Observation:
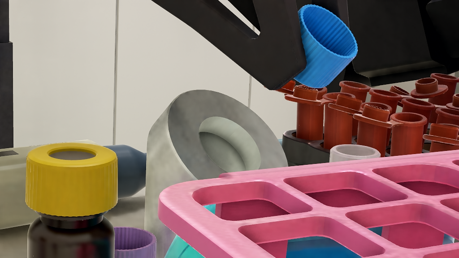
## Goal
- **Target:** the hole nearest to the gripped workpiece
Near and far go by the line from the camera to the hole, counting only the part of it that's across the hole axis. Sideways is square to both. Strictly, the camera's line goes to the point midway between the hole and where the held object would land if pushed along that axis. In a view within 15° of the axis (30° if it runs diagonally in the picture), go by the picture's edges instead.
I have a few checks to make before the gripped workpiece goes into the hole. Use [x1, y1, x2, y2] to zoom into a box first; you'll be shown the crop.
[140, 0, 360, 220]
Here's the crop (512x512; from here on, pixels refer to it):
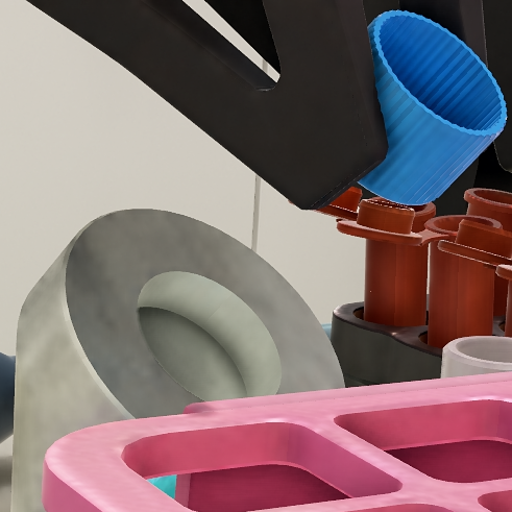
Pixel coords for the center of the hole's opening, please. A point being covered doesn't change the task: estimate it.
[210, 339]
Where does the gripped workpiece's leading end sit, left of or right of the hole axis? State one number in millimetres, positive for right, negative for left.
-2
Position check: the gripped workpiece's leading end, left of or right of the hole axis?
Left
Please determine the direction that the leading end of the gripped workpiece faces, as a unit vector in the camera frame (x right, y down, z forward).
[-0.54, 0.60, 0.59]
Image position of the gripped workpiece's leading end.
[373, 145]
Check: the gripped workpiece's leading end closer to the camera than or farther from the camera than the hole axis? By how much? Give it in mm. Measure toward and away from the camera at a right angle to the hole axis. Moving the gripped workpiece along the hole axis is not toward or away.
1 mm farther
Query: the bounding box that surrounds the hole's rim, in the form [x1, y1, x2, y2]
[137, 271, 281, 410]
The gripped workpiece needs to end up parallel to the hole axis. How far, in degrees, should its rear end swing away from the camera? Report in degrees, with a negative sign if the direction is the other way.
-1
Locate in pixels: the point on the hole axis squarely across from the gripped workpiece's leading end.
[380, 155]
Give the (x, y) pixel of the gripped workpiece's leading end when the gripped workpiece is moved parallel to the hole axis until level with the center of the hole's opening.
[204, 329]
